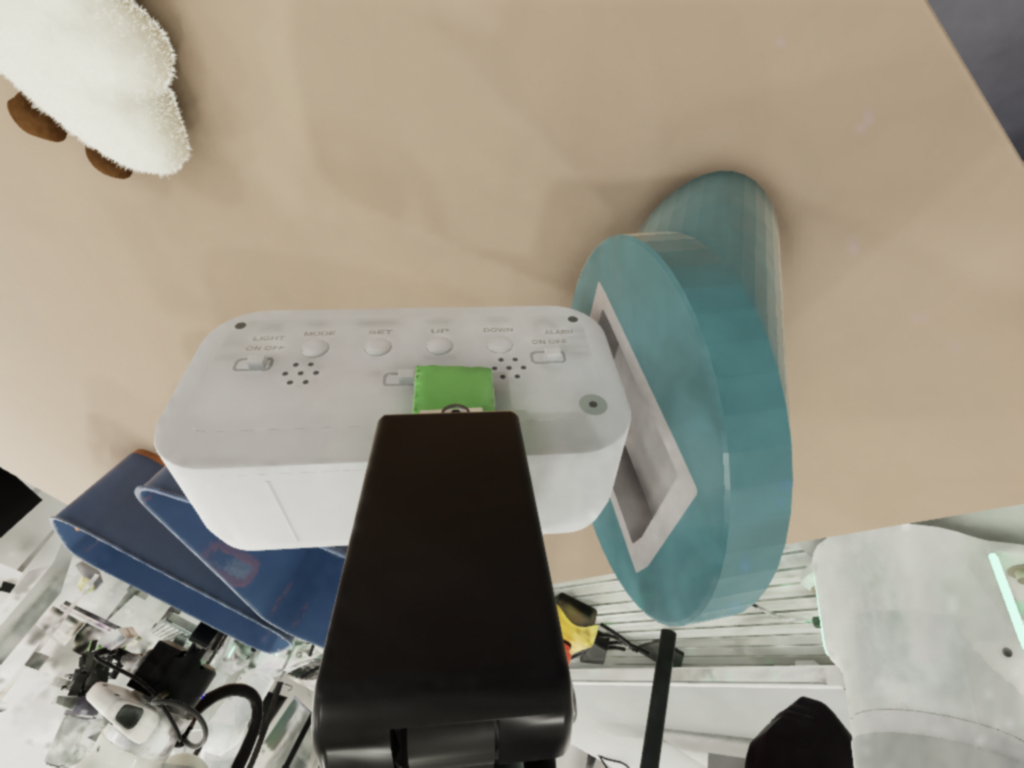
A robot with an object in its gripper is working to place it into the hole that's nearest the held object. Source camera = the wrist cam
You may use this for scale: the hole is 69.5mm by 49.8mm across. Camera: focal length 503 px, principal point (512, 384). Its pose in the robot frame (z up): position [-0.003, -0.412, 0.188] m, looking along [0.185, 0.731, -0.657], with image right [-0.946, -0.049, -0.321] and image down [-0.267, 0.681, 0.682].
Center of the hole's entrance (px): (618, 425)
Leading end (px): (608, 412)
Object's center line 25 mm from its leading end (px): (538, 415)
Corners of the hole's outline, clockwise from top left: (602, 306), (679, 476), (634, 548), (579, 394)
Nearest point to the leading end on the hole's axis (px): (612, 426)
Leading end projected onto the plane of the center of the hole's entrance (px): (613, 411)
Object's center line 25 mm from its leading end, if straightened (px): (539, 420)
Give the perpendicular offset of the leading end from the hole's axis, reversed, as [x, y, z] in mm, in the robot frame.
[-2.7, 1.2, 4.7]
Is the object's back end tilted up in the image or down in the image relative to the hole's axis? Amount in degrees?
5° up
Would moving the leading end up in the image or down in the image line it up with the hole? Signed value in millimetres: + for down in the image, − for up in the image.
5.1
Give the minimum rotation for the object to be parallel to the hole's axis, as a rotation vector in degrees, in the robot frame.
[0, -6, 0]
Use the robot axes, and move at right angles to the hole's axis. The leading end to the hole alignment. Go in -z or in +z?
+z
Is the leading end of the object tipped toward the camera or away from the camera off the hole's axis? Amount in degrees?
4° toward
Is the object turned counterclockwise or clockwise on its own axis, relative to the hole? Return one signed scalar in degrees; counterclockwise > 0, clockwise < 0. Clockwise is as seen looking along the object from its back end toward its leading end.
6
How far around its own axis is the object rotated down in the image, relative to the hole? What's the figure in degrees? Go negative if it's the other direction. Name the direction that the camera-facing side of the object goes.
-6
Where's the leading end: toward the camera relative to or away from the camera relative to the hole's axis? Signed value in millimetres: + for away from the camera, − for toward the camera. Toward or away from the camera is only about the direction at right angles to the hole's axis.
2.3
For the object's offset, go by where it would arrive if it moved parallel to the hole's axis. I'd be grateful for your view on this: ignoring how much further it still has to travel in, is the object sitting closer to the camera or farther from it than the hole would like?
farther
